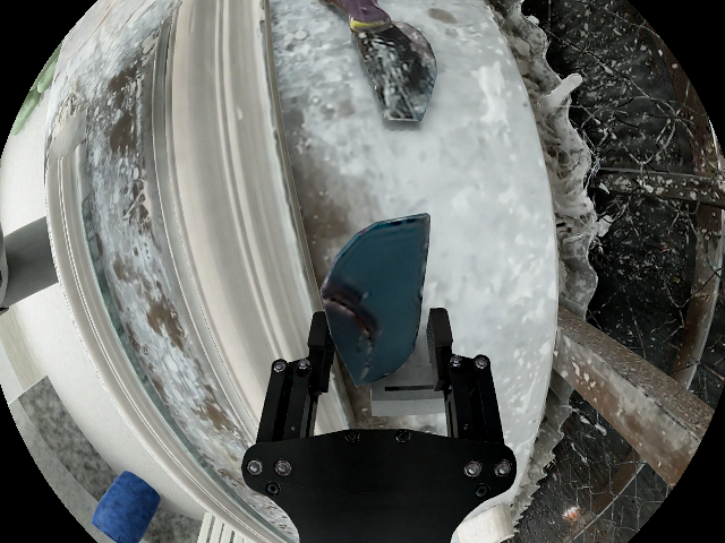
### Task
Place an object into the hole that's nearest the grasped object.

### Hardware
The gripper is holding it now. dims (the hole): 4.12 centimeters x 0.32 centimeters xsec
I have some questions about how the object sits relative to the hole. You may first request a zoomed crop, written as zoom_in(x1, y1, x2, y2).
zoom_in(310, 170, 540, 400)
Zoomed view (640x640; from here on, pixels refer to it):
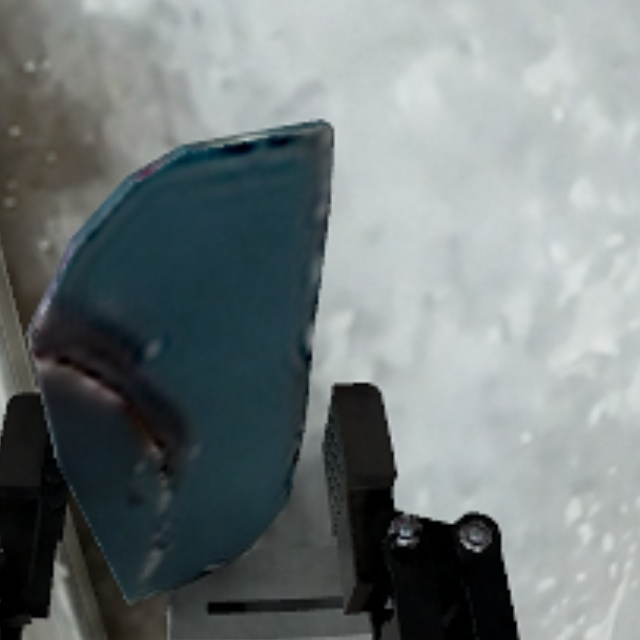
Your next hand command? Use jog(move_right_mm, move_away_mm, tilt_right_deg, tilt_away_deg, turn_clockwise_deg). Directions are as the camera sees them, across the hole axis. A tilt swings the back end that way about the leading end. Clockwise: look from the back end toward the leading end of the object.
jog(22.6, -3.7, 0, -1, 27)
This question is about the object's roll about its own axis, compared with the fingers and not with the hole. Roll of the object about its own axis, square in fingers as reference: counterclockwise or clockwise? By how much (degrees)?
counterclockwise, 27°
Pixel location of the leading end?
(201, 574)
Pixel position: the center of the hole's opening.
(298, 605)
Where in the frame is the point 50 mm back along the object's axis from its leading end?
(203, 451)
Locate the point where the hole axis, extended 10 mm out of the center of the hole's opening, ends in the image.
(303, 587)
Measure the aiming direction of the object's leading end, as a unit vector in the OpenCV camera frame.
[0.06, 0.75, 0.66]
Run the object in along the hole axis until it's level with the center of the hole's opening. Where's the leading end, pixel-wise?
(201, 577)
